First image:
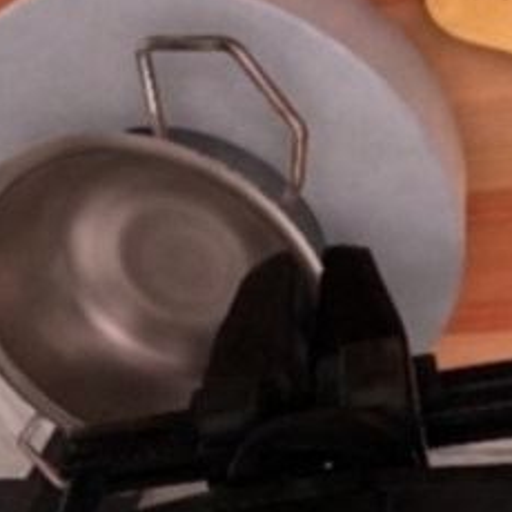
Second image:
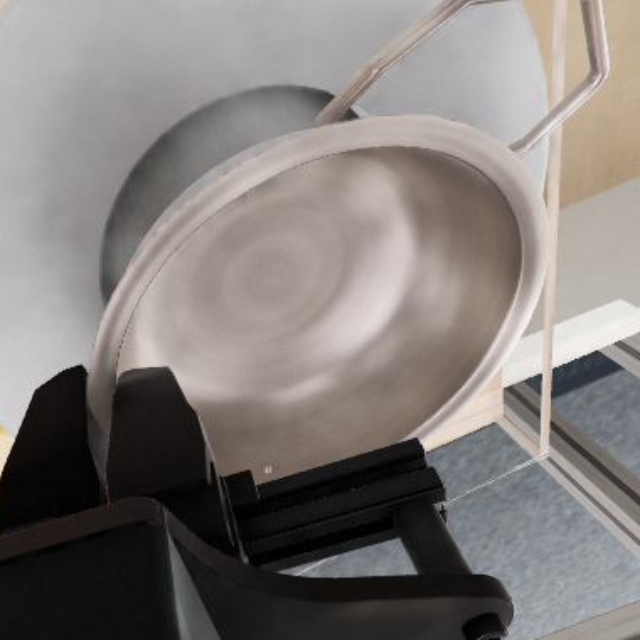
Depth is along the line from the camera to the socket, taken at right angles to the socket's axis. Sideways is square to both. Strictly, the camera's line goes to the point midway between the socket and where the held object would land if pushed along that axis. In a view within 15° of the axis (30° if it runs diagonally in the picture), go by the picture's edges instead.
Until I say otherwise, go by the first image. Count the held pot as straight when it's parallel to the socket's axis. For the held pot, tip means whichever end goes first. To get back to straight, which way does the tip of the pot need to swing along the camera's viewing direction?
Toward the camera
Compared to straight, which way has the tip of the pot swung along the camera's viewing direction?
Away from the camera
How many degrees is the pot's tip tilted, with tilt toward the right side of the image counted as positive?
4.9°
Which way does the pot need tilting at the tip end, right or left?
Left
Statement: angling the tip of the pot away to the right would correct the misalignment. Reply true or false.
false
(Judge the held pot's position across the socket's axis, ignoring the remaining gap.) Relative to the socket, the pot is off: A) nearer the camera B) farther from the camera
A
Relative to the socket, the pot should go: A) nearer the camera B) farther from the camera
B
